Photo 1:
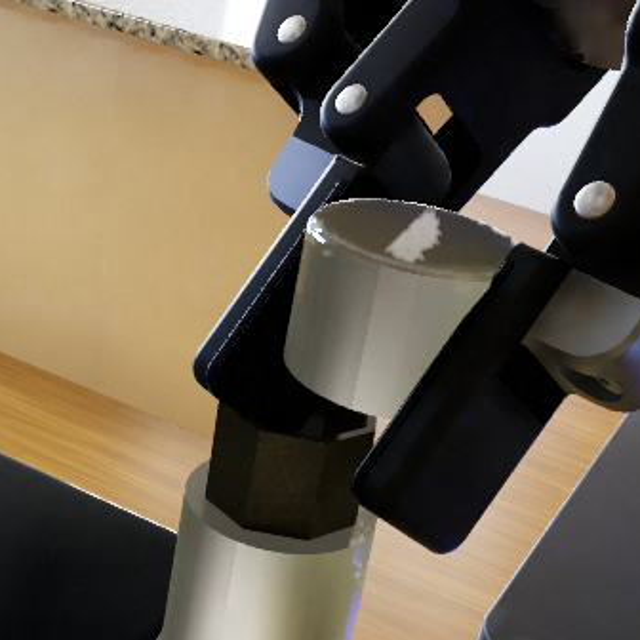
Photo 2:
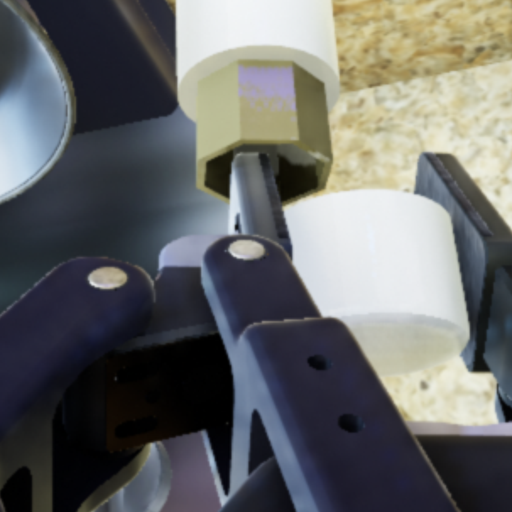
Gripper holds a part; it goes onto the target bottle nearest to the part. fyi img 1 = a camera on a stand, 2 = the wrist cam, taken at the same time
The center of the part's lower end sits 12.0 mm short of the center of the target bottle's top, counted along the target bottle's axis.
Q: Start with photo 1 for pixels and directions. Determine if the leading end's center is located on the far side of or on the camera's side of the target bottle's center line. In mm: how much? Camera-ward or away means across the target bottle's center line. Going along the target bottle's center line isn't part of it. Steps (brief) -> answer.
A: Photo 1: leading end at (393,370), target bottle at (300,401)
Photo 2: leading end at (357,233), target bottle at (263,174)
Let g be the gap along the axis, d the offset away from photo 1's camera, and s the offset to the right in photo 1
s ≈ 12.3 mm
In photo 1 it looks 6.6 mm out along the axis: 0.9 g + 0.43 d - 0.02 s = 6.6
In photo 2 it looks 10.4 mm out along the axis: 0.87 g - 0.4 d - 0.29 s = 10.4
Solving: g = 11.9 mm, d = -9.0 mm
So: camera's side, 9.0 mm

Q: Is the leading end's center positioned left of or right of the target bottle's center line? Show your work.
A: Leading end at (393,370), target bottle at (300,401)
Gap along the axis ≈ 12.0 mm
Pushed straight on, it lands at (376,445)
Its miss has a component of 83.3 px right
Scale that way ≈ 6.79 px/mm
Offset = 83.3 / 6.79 = 12.3 mm
So: right
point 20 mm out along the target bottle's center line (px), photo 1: (323,277)
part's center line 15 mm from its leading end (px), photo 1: (415,268)
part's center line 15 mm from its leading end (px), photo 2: (368,320)
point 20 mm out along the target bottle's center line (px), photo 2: (269,282)
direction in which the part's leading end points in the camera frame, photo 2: [-0.01, -0.80, 0.61]
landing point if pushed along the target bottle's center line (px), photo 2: (349,170)

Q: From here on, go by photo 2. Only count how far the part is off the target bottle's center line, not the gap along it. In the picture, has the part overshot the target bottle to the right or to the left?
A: It has overshot to the right.
